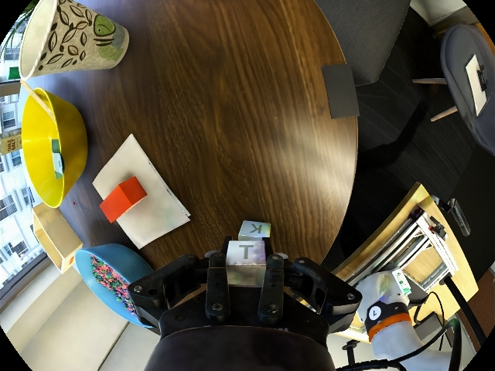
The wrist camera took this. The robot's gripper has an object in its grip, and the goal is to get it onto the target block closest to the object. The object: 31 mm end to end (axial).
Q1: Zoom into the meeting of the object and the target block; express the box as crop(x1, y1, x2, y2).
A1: crop(190, 200, 290, 300)
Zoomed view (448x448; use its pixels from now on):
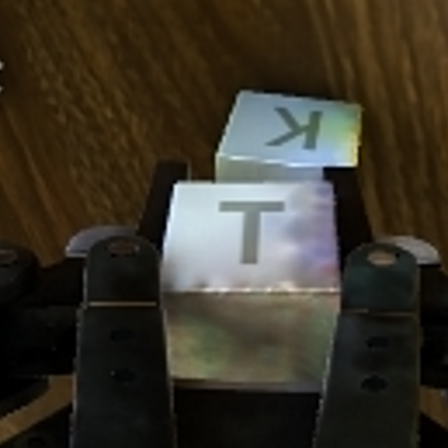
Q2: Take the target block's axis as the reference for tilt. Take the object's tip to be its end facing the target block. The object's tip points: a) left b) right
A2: a
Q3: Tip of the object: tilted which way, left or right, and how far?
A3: 8° to the left
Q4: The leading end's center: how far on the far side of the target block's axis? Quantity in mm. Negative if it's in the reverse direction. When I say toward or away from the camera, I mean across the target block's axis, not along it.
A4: -8.9
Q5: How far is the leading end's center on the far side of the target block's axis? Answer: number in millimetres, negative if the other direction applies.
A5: -8.9
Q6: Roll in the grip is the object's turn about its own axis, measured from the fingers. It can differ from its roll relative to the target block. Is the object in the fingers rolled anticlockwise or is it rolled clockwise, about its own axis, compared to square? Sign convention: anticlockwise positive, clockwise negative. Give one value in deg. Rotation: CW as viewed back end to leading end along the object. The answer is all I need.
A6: 2
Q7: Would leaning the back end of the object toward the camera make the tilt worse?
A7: Yes
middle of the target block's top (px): (280, 217)
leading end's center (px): (254, 241)
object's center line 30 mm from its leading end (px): (249, 351)
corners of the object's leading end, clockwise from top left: (173, 178), (333, 179), (328, 296), (183, 295)
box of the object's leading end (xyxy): [173, 178, 333, 296]
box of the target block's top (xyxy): [213, 155, 354, 274]
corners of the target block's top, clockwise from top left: (214, 155), (354, 171), (343, 274), (213, 258)
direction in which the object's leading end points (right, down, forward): [0.03, -0.33, 0.95]
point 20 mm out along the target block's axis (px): (266, 278)
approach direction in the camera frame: [0.17, -0.35, 0.92]
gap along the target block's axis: 19.8 mm
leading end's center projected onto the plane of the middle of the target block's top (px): (270, 182)
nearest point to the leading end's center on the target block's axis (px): (266, 278)
